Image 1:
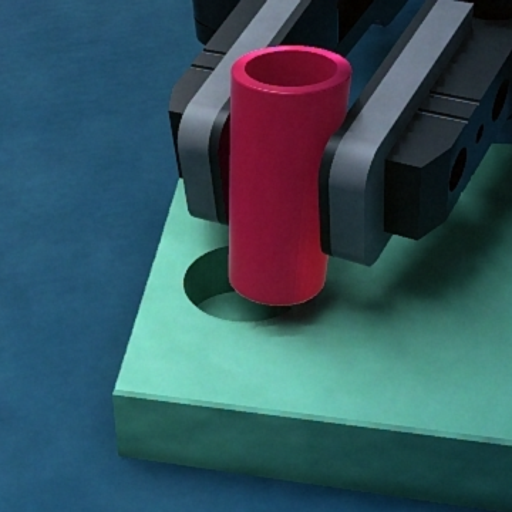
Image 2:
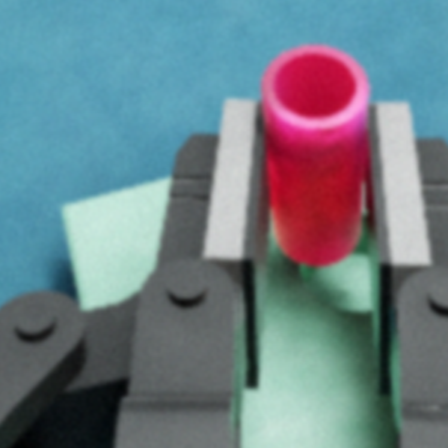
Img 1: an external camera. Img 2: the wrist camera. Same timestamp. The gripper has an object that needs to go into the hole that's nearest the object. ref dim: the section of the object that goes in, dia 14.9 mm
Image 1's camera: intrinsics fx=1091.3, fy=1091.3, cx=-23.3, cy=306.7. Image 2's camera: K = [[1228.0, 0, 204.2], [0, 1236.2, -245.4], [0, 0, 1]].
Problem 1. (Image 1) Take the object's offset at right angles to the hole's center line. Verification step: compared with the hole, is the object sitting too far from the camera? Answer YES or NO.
NO
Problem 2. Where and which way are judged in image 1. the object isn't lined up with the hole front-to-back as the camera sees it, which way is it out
forward, toward the camera
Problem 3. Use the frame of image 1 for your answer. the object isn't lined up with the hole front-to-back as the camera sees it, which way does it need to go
back, away from the camera
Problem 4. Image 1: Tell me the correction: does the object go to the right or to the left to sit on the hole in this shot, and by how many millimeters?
To the left, 5 millimeters
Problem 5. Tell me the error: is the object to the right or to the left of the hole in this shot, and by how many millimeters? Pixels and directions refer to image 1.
To the right, 5 millimeters
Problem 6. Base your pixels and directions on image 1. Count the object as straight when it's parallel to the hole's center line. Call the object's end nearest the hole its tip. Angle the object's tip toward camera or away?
away
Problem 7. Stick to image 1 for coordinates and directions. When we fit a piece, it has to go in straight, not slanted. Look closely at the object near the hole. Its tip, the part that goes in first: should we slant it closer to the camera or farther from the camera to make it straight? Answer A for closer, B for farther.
B
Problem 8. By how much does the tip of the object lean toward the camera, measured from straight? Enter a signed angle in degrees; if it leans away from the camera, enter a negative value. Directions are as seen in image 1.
6°
